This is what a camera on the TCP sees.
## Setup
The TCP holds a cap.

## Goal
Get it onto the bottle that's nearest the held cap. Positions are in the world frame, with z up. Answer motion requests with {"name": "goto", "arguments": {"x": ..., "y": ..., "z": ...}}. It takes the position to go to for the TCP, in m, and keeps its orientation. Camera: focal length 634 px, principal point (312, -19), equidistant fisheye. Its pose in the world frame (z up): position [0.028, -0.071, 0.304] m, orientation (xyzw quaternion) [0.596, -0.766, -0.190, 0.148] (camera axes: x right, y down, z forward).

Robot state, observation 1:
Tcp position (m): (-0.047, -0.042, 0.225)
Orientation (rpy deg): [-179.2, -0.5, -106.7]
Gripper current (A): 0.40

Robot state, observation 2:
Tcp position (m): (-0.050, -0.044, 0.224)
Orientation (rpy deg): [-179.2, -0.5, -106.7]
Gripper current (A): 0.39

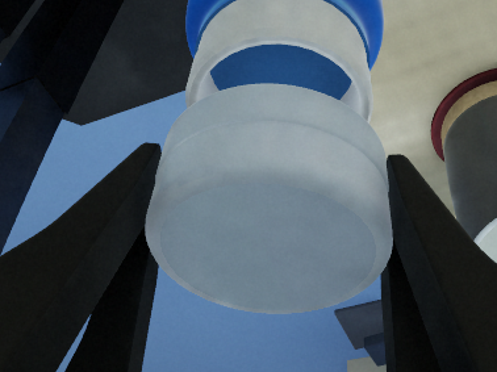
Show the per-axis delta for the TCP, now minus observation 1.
(-0.003, -0.002, -0.001)

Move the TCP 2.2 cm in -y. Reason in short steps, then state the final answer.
Now at (-0.050, -0.044, 0.224)
Move by (0.000, -0.022, 0.000)
x: -0.050 + 0.000 = -0.050
y: -0.044 - 0.022 = -0.066
z: 0.224 + 0.000 = 0.224
=> {"name": "goto", "arguments": {"x": -0.050, "y": -0.066, "z": 0.224}}
